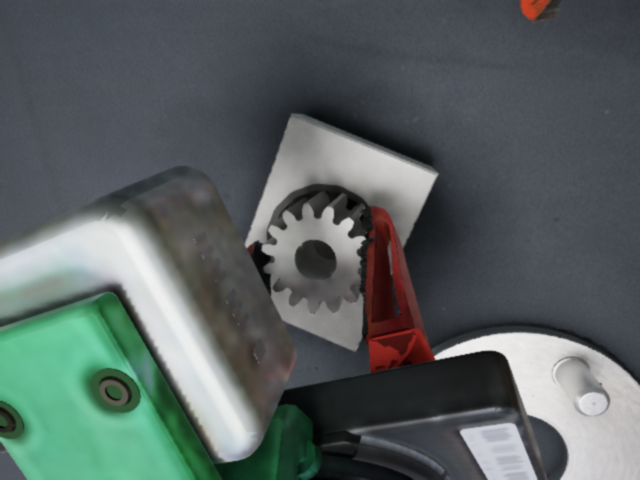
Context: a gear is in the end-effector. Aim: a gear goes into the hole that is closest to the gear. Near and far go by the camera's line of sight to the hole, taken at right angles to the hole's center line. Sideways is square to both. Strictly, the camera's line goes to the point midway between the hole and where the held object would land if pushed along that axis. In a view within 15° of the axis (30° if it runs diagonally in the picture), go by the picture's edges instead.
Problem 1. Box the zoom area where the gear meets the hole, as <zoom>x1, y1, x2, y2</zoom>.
<zoom>200, 140, 450, 390</zoom>
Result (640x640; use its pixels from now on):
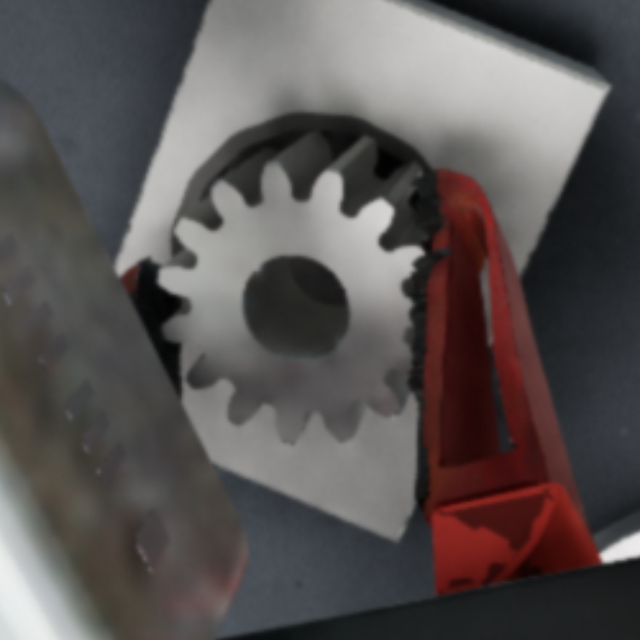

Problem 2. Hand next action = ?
Swing the gear's back end 5° to the right and 4° toward the viewer, pivoting on its leading end. Move the gear 2.6 mm to the left and 2.8 mm away from the viewer. Then guide it straight in.
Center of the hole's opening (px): x=316, y=261
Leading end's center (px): x=334, y=260
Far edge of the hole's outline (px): x=261, y=372
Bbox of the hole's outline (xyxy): [187, 129, 450, 385]
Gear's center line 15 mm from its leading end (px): x=312, y=287
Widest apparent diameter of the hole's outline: 264 px
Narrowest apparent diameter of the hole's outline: 253 px
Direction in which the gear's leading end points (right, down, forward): [0.24, -0.27, 0.93]
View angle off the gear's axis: 20°
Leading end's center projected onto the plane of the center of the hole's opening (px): x=337, y=253
